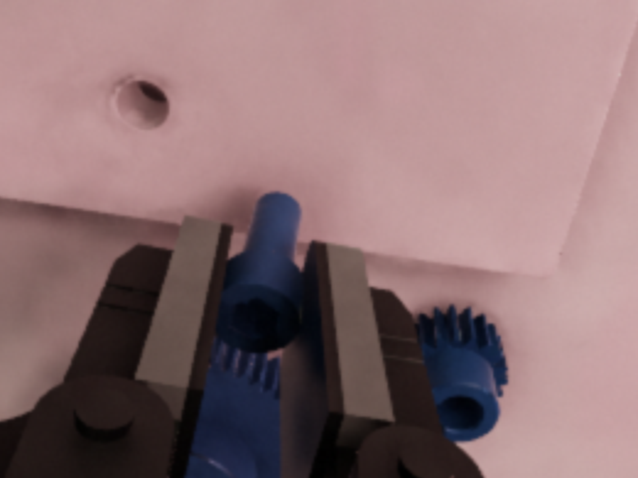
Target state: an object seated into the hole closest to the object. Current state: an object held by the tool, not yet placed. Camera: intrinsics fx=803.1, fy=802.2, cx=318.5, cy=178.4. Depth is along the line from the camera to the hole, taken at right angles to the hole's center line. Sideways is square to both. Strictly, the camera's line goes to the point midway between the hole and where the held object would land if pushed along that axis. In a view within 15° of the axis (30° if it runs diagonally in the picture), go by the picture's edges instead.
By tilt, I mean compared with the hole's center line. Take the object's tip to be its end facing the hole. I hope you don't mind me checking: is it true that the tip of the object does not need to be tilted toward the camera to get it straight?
Yes
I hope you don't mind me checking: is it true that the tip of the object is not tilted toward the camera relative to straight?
No
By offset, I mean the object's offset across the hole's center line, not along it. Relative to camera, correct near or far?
Near
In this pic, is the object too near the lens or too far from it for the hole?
Too far
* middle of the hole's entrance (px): (142, 106)
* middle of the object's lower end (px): (278, 210)
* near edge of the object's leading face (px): (287, 192)
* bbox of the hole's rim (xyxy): [117, 81, 167, 129]
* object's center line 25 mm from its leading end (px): (256, 311)
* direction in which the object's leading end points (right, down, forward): [0.07, -0.51, 0.86]
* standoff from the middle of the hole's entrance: 8.0 mm
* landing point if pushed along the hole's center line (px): (282, 188)
